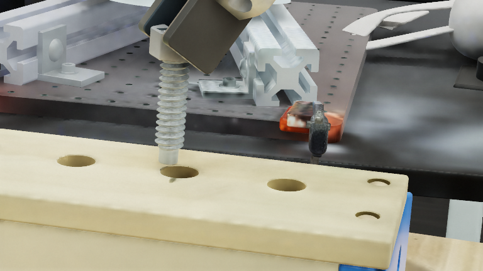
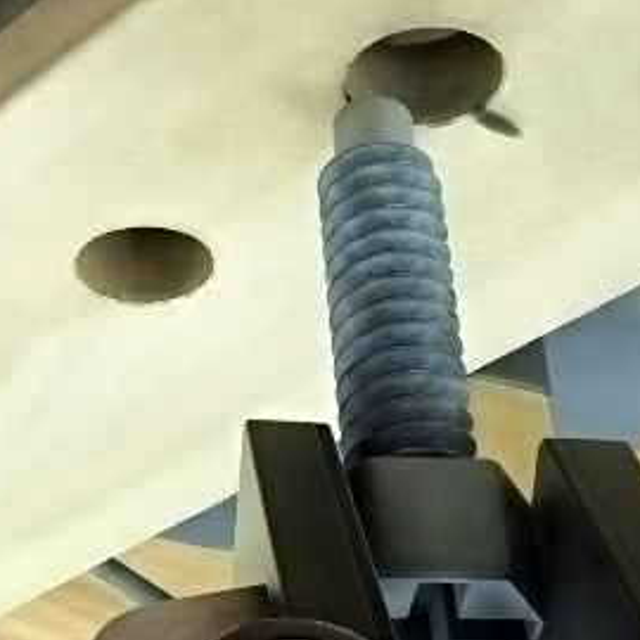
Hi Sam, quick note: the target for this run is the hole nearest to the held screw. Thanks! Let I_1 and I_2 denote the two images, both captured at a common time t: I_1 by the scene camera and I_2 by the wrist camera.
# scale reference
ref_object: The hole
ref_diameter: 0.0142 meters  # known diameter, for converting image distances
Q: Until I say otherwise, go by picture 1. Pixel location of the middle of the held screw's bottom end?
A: [167, 162]

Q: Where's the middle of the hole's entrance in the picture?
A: [179, 171]

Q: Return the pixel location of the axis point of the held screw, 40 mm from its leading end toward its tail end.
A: [175, 59]

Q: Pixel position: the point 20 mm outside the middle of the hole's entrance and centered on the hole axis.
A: [181, 120]

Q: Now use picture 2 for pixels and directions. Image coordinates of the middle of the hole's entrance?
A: [424, 79]

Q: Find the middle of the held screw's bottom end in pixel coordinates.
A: [371, 118]

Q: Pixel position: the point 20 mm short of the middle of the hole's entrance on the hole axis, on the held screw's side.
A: [446, 260]

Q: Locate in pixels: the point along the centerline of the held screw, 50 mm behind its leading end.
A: [426, 614]

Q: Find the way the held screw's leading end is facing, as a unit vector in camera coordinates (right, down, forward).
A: [0.00, -0.78, 0.63]

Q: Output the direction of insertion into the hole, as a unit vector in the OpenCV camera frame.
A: [0.00, -0.80, 0.60]

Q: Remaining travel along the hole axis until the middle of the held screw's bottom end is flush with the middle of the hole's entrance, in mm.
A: 2 mm

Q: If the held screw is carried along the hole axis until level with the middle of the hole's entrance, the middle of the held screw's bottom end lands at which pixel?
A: [369, 97]

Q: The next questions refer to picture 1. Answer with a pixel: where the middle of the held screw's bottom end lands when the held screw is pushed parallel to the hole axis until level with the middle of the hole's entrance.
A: [167, 168]

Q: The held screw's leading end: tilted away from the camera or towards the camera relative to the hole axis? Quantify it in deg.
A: Towards, 1°

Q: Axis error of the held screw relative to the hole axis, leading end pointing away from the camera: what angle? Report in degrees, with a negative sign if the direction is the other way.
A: -1

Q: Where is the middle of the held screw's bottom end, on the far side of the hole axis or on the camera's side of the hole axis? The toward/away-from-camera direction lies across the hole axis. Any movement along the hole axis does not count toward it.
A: Far side

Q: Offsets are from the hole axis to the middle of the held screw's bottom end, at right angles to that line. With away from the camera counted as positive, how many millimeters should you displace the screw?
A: -3 mm

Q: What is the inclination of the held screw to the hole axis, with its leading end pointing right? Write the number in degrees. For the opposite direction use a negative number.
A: -2

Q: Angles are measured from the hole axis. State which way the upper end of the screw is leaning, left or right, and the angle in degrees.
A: Right, 2 degrees

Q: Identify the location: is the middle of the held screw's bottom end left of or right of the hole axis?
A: Left
